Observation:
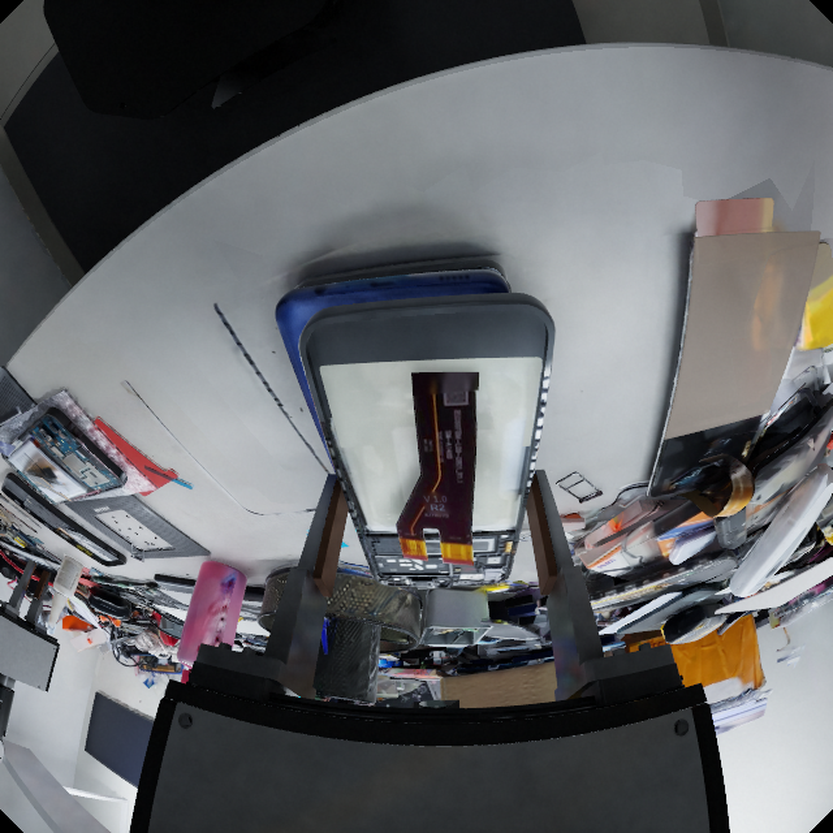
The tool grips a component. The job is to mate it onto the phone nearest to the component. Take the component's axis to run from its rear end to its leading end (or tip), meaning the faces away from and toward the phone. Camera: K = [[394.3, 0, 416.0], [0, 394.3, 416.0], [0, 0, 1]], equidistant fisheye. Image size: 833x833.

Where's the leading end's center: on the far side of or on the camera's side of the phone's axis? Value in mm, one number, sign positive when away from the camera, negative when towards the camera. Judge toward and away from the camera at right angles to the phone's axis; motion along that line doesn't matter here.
0.2
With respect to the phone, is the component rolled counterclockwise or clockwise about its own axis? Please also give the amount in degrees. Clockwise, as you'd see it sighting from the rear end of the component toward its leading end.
clockwise, 2°
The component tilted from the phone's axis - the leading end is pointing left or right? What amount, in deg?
right, 1°
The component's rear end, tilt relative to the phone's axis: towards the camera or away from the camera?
towards
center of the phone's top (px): [414, 463]
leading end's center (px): [436, 486]
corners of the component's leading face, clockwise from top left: [295, 305], [554, 292], [507, 574], [376, 575]
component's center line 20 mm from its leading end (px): [435, 527]
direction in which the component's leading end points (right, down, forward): [0.05, -0.65, 0.76]
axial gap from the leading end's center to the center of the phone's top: 11.8 mm
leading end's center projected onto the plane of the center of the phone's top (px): [435, 464]
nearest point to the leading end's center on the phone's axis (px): [413, 486]
